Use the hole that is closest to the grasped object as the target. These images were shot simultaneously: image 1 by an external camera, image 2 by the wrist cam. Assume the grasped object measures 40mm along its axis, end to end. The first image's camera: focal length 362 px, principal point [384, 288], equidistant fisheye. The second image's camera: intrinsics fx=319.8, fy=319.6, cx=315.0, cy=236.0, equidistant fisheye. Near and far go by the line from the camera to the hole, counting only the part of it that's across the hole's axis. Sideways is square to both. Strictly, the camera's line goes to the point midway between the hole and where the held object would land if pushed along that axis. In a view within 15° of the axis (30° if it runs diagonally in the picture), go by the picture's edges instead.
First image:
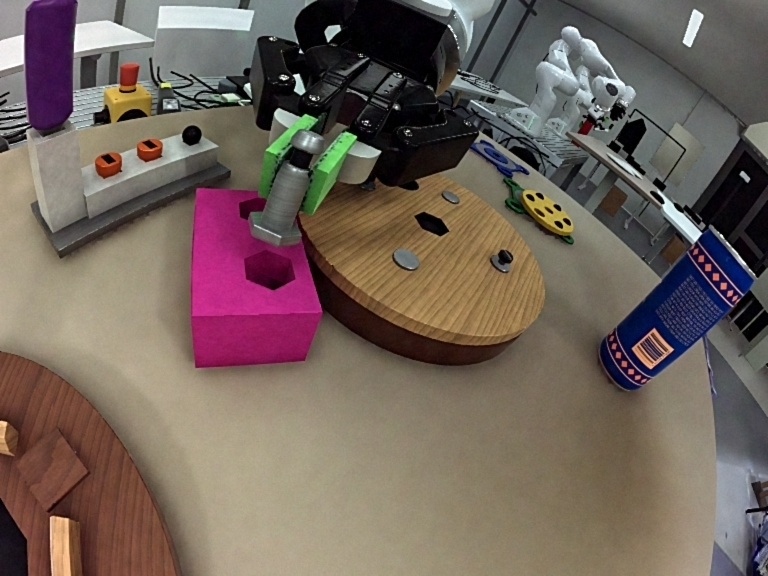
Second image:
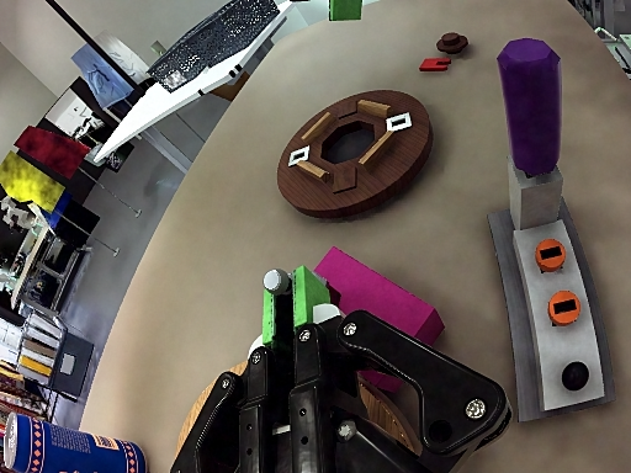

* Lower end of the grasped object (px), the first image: [272, 234]
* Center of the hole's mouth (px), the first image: [269, 268]
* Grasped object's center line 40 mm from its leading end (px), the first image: [311, 133]
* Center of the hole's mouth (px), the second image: [324, 302]
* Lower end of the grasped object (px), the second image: [313, 291]
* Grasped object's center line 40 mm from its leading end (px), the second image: [271, 280]
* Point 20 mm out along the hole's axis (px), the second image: [307, 289]
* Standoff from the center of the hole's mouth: 16.4 mm
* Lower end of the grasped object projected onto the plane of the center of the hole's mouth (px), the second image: [327, 302]
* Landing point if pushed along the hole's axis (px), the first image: [265, 265]
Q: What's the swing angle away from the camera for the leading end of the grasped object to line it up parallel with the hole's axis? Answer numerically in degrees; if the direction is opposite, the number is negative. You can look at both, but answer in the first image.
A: 14
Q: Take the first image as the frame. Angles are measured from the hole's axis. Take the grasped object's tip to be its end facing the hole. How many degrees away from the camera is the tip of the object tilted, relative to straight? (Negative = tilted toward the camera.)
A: -14°
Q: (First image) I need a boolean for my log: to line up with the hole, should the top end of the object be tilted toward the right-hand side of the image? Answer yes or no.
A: no
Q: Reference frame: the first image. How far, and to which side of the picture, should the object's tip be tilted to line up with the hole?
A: 7° to the right
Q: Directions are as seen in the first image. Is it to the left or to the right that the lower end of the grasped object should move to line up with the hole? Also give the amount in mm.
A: Right, 1.7 mm
